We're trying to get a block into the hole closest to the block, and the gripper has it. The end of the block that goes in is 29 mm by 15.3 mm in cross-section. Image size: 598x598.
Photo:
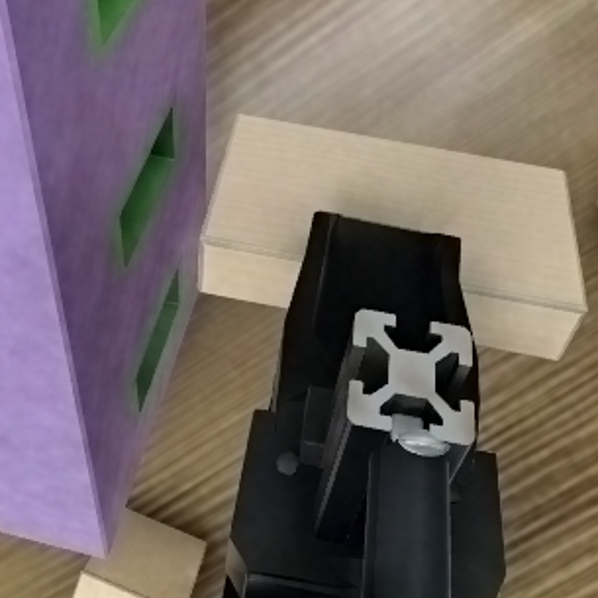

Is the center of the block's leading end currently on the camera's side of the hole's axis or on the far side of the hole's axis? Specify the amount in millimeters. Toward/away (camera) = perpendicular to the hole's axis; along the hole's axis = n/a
19.1 mm to the camera's side
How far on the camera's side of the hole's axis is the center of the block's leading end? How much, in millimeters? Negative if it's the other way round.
19.1
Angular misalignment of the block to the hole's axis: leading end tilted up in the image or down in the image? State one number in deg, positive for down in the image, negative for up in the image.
1
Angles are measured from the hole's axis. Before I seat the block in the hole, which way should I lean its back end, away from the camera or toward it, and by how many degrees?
Toward the camera, by 4 degrees.
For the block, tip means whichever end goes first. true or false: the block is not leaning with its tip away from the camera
true
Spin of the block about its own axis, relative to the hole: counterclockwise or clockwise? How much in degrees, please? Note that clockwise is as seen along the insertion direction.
0 deg
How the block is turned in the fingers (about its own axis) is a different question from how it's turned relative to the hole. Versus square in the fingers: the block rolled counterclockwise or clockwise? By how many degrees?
2 deg clockwise
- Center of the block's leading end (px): [216, 198]
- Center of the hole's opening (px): [149, 184]
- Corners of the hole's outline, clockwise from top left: [172, 105], [174, 159], [125, 271], [119, 216]
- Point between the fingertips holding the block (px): [366, 268]
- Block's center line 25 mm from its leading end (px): [357, 224]
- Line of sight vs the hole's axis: 75 deg
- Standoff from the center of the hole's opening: 17.4 mm
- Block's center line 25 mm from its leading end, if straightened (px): [357, 226]
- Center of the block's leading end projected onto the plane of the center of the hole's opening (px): [123, 179]
